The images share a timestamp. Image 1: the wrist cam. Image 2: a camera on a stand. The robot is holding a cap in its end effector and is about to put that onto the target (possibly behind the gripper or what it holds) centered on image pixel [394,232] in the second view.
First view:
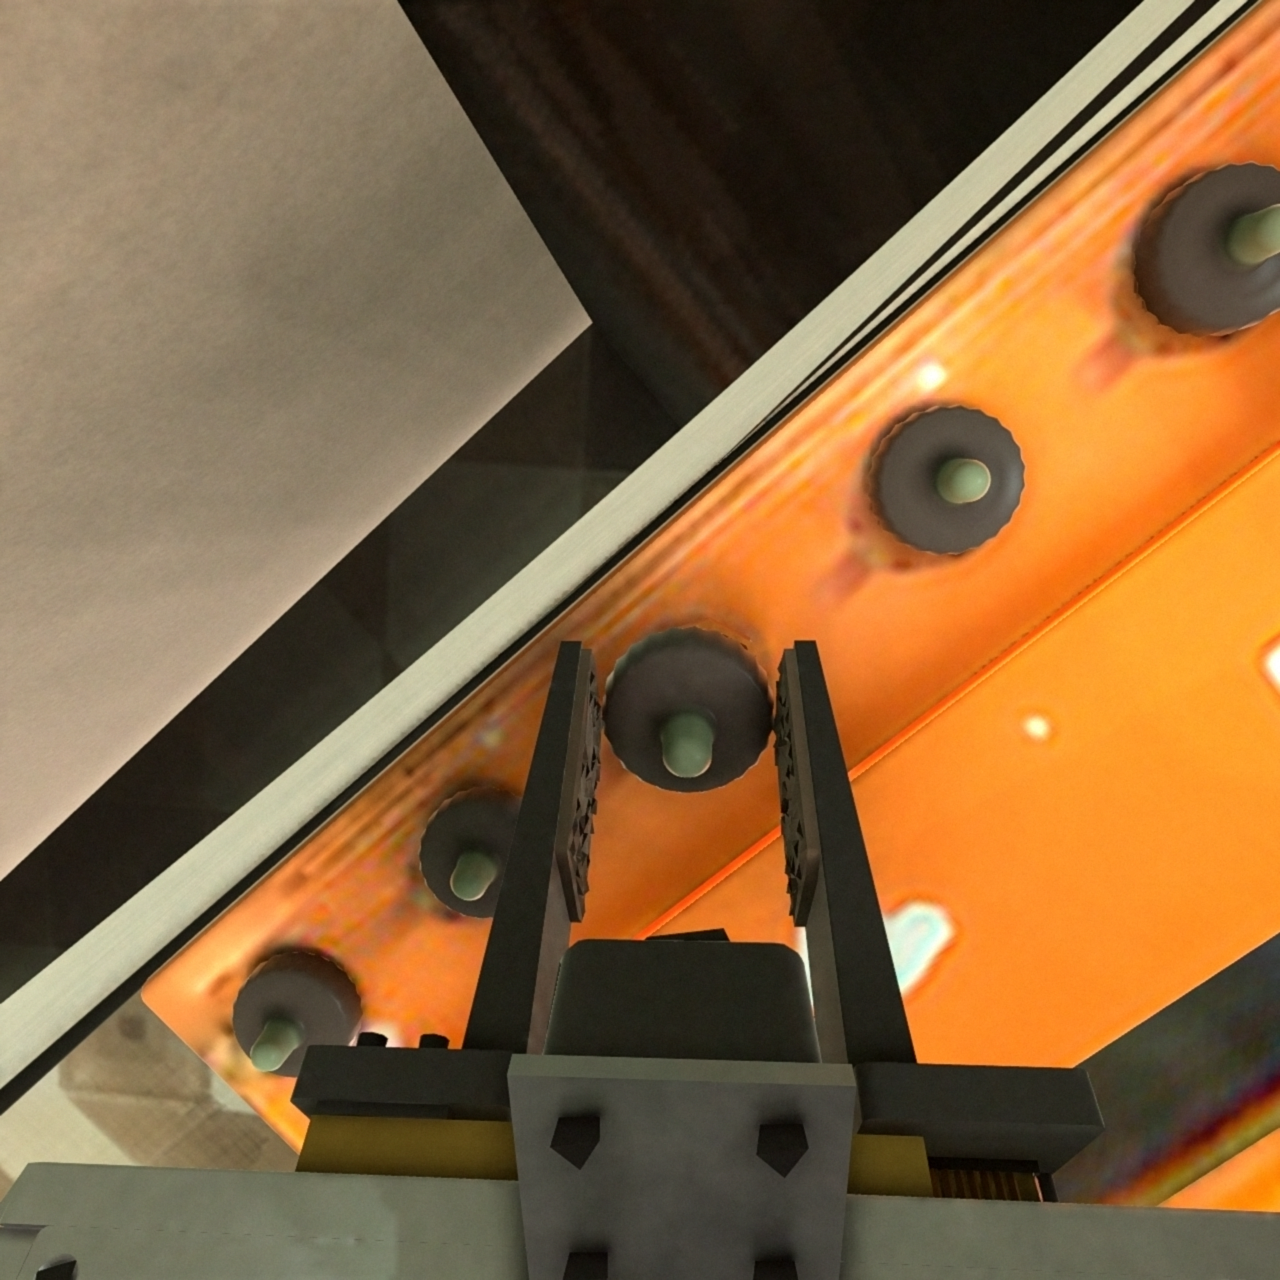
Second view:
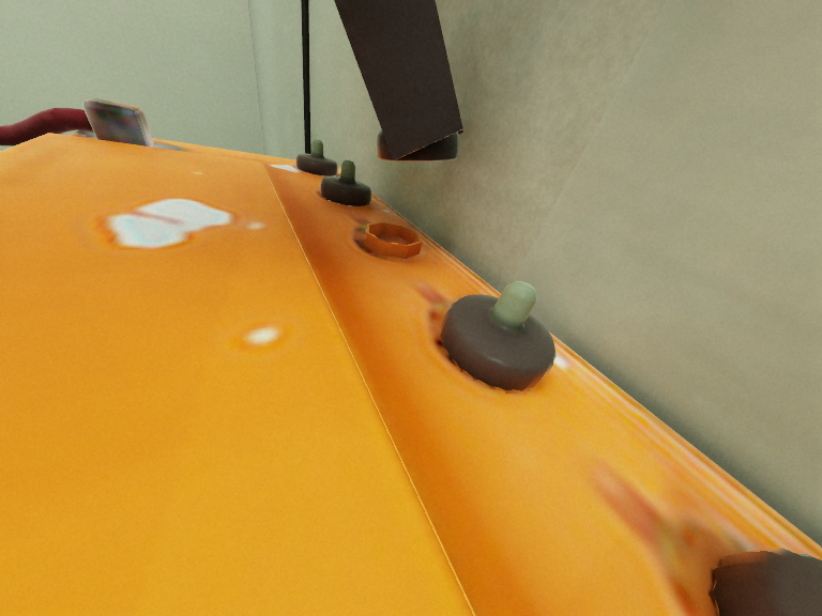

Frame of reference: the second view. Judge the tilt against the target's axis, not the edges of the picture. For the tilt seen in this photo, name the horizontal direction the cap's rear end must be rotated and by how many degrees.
Right, 13°
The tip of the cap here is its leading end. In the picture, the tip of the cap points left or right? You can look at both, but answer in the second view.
right
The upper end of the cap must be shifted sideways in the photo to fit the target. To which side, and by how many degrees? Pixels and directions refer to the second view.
Right, 13°
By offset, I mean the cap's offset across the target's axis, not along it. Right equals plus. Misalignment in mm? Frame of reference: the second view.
4.0 mm
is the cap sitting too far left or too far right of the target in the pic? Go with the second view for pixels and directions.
too far right
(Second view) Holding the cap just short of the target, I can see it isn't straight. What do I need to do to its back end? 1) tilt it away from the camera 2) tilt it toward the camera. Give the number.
2
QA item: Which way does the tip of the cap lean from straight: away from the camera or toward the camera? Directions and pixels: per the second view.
The tip leans 2° toward the camera.
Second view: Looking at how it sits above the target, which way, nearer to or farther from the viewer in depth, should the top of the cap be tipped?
Toward the viewer
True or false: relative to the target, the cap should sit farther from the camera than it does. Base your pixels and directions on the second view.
False
